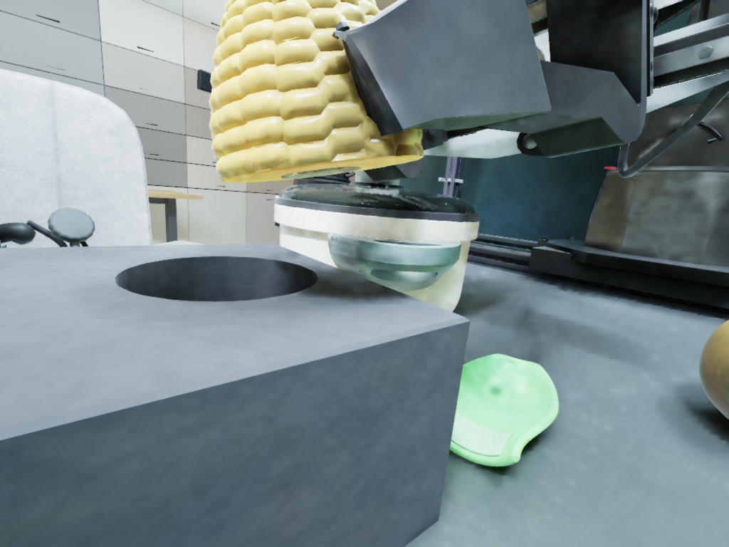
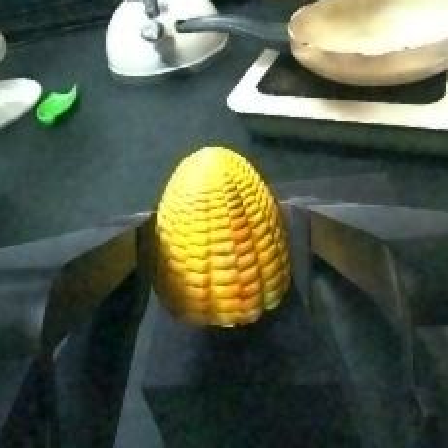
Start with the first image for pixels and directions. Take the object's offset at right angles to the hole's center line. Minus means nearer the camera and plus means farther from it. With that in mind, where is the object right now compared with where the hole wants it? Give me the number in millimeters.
-11.9 mm
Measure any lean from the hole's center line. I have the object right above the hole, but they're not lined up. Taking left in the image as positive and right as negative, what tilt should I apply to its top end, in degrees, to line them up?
-11.7°
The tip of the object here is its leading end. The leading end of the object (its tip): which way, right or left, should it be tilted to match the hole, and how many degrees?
Left, 11.7°
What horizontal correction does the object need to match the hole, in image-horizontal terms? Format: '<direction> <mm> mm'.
left 19.8 mm
